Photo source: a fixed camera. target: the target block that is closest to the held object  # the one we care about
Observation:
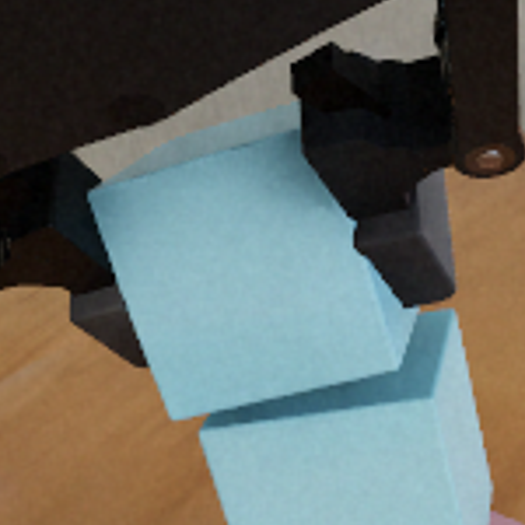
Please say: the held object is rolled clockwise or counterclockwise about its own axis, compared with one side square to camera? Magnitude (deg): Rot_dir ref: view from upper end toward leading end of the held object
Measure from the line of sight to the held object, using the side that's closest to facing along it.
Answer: 19° clockwise

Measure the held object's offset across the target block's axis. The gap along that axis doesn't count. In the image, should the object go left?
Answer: No

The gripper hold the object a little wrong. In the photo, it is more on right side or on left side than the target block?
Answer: Left side

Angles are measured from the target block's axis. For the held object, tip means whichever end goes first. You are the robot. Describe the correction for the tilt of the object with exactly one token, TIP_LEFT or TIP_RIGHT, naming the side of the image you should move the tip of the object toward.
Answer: TIP_LEFT

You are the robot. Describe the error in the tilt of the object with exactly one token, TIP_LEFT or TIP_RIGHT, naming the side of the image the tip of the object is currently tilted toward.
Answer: TIP_RIGHT

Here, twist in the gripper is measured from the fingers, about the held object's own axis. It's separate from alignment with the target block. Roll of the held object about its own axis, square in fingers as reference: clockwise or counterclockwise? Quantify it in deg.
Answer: 1° counterclockwise

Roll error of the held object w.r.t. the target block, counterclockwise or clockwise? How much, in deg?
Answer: 0°
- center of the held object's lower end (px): (307, 349)
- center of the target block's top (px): (333, 363)
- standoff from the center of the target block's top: 3 mm
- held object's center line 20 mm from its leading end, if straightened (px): (270, 204)
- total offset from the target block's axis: 3 mm
